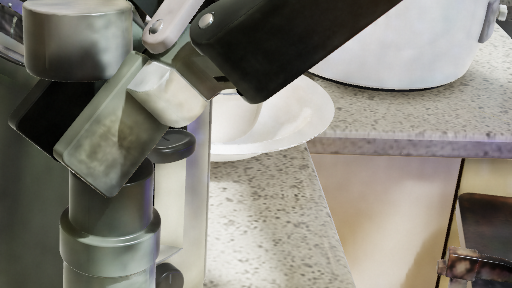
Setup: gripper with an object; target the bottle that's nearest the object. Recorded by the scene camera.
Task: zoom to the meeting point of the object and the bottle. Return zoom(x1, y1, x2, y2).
zoom(0, 0, 270, 270)
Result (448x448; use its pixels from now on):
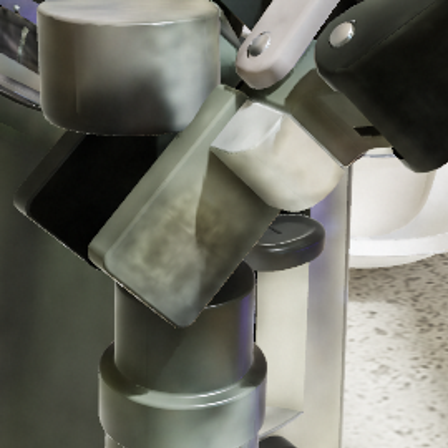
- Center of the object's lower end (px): x=131, y=115
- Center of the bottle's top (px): x=185, y=274
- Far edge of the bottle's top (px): x=185, y=242
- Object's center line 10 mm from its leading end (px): x=130, y=58
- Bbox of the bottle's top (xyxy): [113, 242, 256, 308]
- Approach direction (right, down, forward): [-0.09, 0.89, 0.44]
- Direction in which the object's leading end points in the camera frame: [-0.04, 0.95, 0.31]
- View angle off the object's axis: 76.0°
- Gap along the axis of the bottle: 26.5 mm
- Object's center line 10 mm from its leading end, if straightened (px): x=131, y=60
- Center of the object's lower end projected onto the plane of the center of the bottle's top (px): x=131, y=252
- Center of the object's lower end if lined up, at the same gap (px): x=188, y=135
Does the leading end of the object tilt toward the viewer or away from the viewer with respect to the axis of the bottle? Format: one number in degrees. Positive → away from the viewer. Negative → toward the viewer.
-8.5
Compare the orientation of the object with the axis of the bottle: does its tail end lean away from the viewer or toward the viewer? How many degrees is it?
8.5° away
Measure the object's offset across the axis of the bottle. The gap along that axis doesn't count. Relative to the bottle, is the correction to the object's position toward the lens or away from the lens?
Toward the lens
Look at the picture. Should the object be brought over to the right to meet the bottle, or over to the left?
right
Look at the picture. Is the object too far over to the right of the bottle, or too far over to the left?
left
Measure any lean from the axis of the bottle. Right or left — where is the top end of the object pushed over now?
It is pushed over to the left.
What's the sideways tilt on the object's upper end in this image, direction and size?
Left, 1.6°
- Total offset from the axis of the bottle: 12.6 mm
